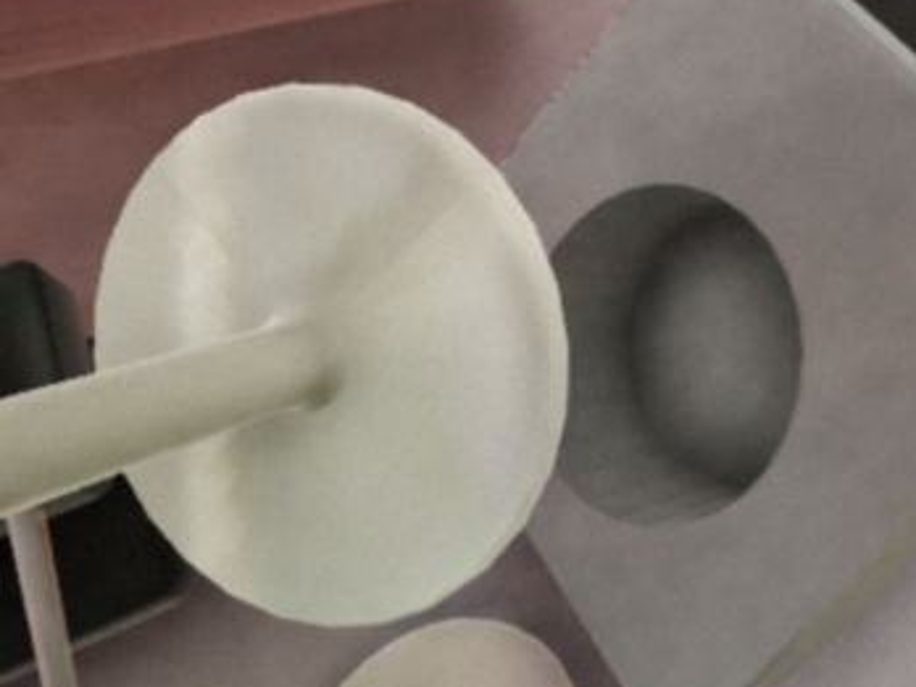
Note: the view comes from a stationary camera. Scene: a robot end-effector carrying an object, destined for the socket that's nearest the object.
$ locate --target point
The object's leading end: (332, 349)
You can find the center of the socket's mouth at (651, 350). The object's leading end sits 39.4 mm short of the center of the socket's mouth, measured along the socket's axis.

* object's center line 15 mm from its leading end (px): (99, 425)
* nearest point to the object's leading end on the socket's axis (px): (302, 378)
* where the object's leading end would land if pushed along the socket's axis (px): (673, 331)

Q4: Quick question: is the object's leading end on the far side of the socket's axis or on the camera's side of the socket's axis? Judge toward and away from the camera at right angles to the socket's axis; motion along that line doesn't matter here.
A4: camera's side

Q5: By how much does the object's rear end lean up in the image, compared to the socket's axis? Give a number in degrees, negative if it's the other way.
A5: -12

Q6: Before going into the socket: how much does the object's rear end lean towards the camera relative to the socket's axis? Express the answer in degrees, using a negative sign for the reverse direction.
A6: +10

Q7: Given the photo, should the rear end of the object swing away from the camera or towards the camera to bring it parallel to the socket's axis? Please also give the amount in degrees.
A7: away, 10°
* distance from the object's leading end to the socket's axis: 3 mm
